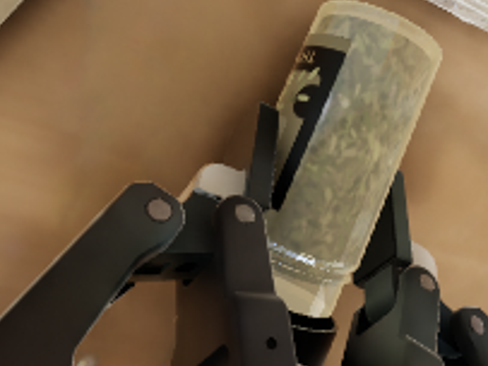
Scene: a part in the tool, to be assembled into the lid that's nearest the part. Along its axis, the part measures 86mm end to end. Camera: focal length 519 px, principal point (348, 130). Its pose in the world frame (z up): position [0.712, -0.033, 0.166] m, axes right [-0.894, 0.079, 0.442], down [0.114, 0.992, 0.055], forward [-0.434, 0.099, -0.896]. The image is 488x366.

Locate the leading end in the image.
(273, 288)
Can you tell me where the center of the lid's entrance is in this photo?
(267, 298)
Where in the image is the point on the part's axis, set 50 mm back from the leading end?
(338, 134)
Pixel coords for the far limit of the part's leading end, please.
(278, 277)
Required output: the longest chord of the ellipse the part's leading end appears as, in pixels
127 px
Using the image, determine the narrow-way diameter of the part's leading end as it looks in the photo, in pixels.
28 px
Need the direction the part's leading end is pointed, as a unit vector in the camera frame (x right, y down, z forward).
[-0.38, 0.92, -0.12]
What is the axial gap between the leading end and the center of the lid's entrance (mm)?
2.5 mm
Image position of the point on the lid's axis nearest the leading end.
(270, 289)
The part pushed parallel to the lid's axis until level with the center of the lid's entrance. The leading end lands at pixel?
(270, 296)
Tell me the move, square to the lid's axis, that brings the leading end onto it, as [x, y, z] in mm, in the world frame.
[1.7, -1.0, 3.0]
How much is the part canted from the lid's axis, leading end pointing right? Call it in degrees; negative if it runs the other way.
-1
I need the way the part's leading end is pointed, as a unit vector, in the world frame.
[0.50, 0.87, -0.01]
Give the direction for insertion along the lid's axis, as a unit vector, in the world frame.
[0.50, 0.87, 0.01]
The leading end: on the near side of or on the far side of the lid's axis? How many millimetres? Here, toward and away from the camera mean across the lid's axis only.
Can't tell exactly from this view: somewhere between 2.0 mm to the near side and 12.0 mm to the far side. A closer look or another angle would help.
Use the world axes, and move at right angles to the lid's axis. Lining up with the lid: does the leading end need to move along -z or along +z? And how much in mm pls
+z, 3.0 mm
